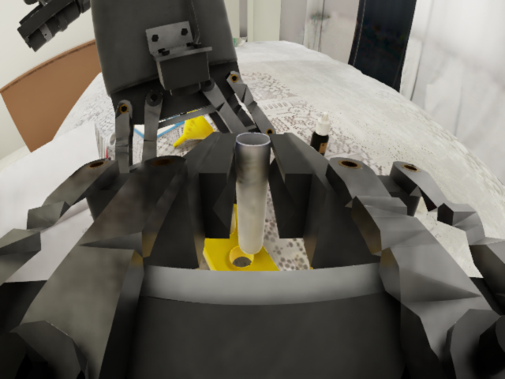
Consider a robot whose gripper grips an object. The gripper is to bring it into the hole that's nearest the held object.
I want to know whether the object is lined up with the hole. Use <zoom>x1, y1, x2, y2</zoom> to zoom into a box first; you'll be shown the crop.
<zoom>180, 160, 320, 300</zoom>
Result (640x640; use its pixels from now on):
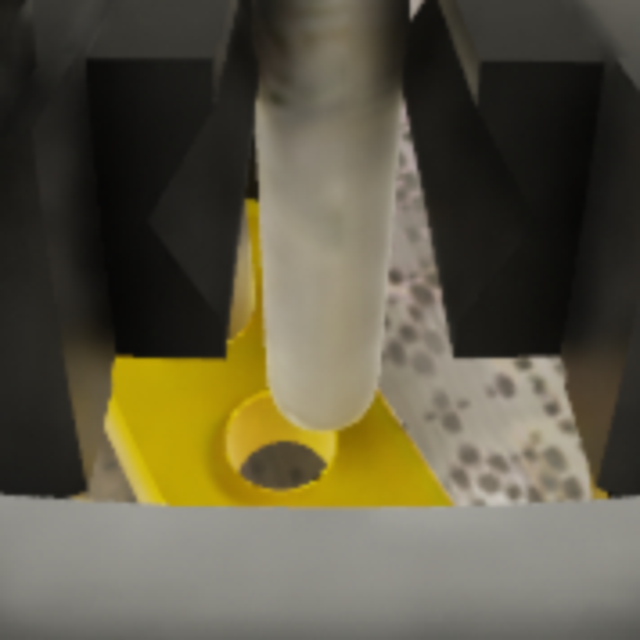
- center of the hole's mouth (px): (280,440)
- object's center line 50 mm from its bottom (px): (329,116)
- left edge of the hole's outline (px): (226,441)
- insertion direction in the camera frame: [-0.01, 0.67, 0.74]
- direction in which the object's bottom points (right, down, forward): [-0.02, 0.82, 0.58]
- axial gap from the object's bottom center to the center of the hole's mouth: 4.9 mm
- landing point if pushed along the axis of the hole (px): (322,417)
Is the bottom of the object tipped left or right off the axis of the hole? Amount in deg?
left, 1 deg
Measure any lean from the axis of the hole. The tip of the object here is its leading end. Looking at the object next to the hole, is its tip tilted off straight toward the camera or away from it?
Its tip is tilted off toward the camera.
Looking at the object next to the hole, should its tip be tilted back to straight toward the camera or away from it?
Its tip should be tilted back away from the camera.
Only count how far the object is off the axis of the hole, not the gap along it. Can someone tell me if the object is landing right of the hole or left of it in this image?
It's landing right of it.
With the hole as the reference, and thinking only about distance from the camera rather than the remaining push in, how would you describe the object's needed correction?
Closer to the camera
